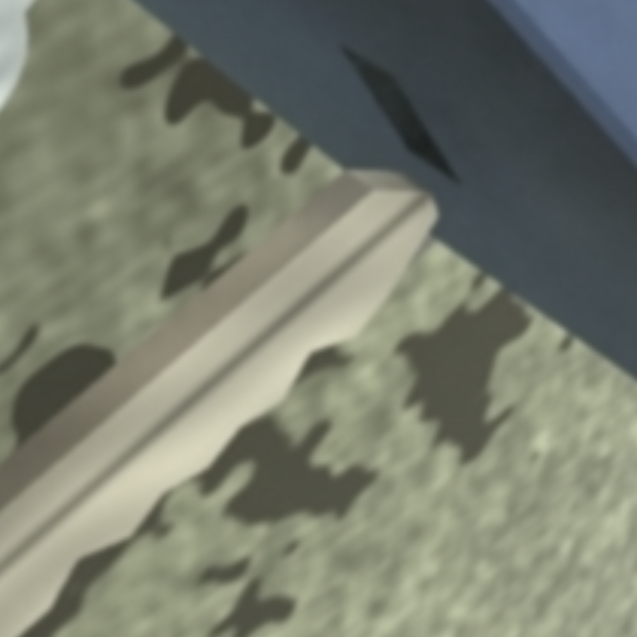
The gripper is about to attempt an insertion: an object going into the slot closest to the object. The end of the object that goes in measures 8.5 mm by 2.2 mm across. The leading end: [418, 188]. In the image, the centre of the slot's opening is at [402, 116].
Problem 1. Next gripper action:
Tilt the object's tail end 6° to the right and 7° away from the viewer, pivoting on its leading end. Shift the object 0.3 cm to the left and 0.5 cm away from the viewer. Then push it straight in.
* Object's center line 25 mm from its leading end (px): [50, 512]
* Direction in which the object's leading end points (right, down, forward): [0.76, -0.62, 0.22]
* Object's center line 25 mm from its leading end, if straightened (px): [93, 550]
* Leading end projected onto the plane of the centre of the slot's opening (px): [462, 140]
